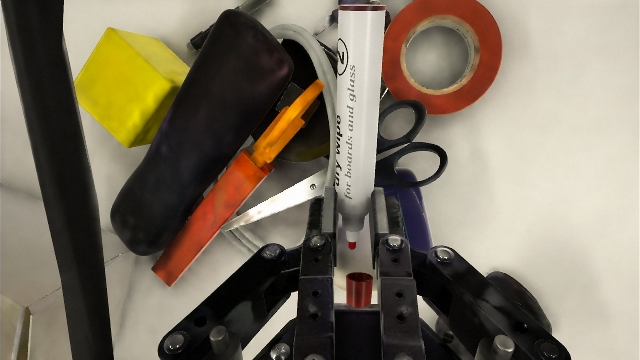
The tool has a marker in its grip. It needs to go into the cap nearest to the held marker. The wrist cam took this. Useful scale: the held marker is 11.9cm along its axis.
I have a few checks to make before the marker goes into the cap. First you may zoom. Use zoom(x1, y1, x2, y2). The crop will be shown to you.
zoom(300, 200, 410, 310)
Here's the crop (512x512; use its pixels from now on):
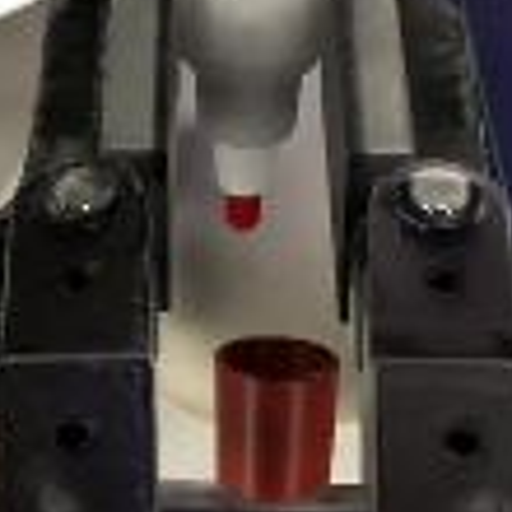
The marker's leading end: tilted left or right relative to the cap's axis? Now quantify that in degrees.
left, 1°
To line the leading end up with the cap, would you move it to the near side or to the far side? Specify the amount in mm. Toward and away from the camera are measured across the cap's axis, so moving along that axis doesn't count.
far side, 3.9 mm
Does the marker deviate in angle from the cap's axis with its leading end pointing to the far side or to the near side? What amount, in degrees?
far side, 19°
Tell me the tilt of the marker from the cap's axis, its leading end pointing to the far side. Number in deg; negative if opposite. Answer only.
+19
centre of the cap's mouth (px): (277, 356)
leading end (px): (241, 226)
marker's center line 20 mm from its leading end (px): (248, 76)
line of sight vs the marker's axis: 55°
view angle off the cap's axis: 70°
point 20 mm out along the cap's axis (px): (284, 190)
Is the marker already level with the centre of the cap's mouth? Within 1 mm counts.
no
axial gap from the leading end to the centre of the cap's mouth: 16.5 mm
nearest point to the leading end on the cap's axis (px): (282, 219)
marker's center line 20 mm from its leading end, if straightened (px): (248, 54)
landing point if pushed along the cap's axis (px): (236, 365)
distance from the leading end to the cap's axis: 6.1 mm
